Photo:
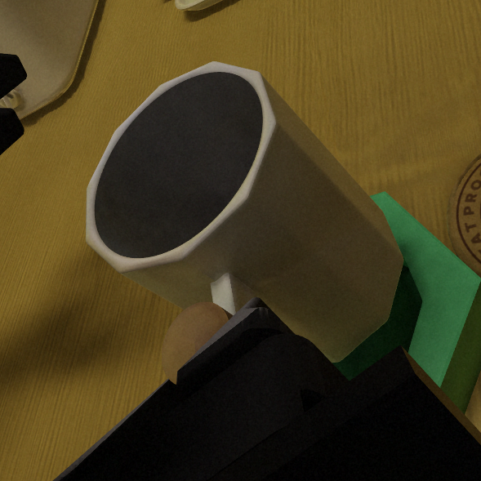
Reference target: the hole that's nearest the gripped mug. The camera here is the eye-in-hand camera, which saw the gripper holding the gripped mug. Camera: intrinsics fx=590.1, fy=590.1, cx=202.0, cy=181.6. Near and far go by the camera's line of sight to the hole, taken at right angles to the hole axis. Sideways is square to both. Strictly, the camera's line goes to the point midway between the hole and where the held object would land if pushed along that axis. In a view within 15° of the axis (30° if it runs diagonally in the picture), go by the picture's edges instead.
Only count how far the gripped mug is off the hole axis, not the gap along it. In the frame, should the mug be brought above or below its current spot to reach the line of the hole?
Below

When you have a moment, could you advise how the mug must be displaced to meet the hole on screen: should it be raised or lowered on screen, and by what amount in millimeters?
Lowered, 7 mm

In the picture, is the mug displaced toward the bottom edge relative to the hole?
No

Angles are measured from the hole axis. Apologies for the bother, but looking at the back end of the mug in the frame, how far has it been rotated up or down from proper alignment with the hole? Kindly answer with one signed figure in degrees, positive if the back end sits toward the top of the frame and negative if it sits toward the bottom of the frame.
-4°

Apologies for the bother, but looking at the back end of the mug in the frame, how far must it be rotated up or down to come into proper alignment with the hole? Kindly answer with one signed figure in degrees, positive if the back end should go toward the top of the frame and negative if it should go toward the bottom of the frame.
+4°
